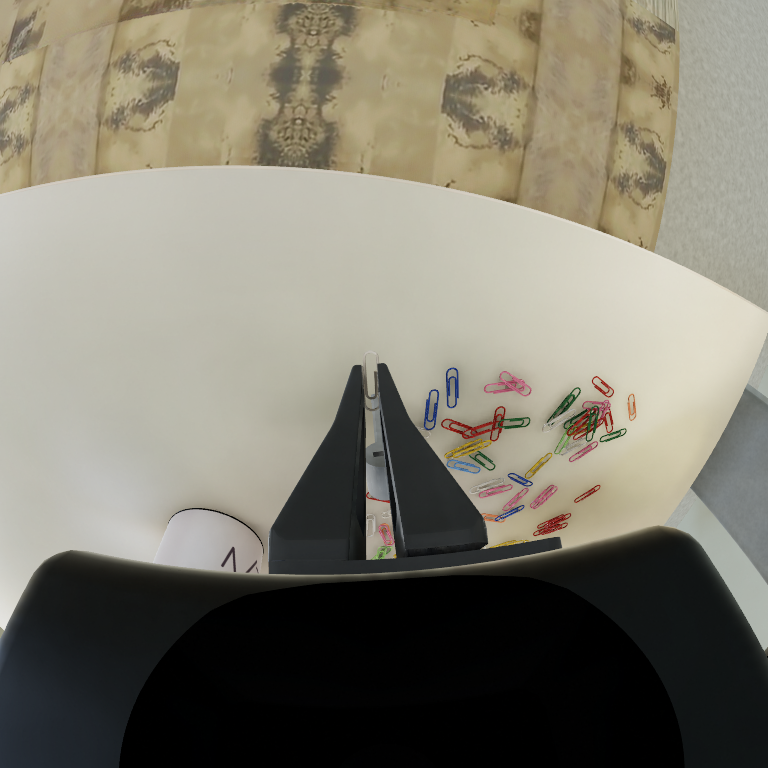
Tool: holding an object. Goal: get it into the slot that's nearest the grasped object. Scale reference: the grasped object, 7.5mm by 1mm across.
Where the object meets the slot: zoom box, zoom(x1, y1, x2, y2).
zoom(310, 350, 470, 510)
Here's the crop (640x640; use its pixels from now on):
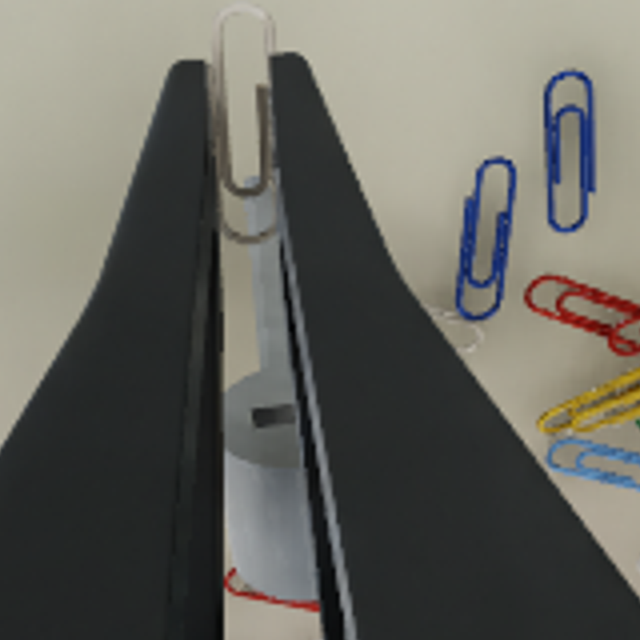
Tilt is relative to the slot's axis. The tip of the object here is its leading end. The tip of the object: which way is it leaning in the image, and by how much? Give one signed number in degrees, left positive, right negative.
3°
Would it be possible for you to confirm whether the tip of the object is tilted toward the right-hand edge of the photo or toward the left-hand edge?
It is tilted toward the left-hand edge.
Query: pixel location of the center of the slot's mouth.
(292, 413)
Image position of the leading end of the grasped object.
(251, 244)
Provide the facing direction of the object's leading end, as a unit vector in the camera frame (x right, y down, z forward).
[0.04, 0.88, 0.47]
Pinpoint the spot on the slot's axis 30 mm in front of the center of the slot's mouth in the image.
(264, 186)
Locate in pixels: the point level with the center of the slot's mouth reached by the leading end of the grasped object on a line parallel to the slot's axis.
(274, 416)
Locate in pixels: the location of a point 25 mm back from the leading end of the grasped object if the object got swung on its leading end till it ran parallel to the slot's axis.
(222, 26)
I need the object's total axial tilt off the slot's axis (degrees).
3°
